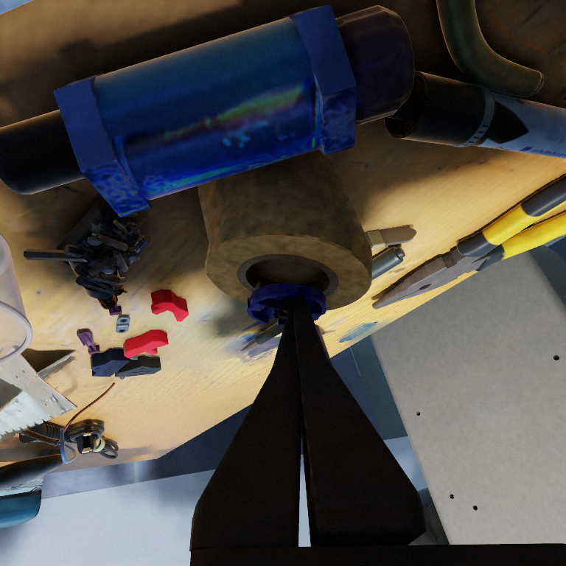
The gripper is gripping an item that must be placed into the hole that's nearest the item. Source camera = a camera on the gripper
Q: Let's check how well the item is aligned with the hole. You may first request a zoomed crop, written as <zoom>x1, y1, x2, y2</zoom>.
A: <zoom>210, 190, 380, 360</zoom>
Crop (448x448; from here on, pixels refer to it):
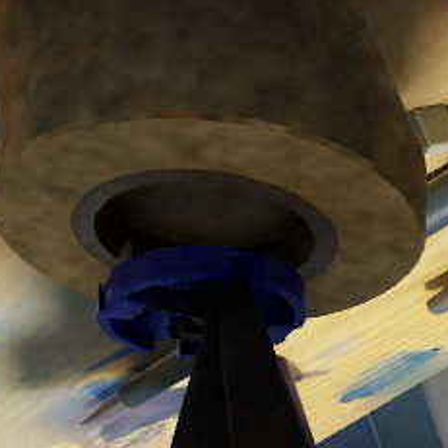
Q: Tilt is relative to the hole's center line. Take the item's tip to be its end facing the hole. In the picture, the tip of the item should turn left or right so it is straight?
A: right
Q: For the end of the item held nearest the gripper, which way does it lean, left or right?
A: right
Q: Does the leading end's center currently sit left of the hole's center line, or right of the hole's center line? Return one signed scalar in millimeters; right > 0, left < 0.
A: 0
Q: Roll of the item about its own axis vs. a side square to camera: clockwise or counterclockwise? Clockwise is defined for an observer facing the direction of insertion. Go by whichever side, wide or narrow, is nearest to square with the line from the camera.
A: Clockwise
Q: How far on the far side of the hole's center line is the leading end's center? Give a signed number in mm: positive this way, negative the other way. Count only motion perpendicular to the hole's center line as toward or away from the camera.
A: +1
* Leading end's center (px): [200, 259]
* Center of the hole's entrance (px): [203, 238]
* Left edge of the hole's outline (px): [93, 226]
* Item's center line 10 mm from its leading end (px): [202, 328]
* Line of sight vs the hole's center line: 63 degrees
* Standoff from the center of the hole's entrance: 3 mm
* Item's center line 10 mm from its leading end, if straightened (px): [193, 328]
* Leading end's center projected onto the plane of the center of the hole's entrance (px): [202, 239]
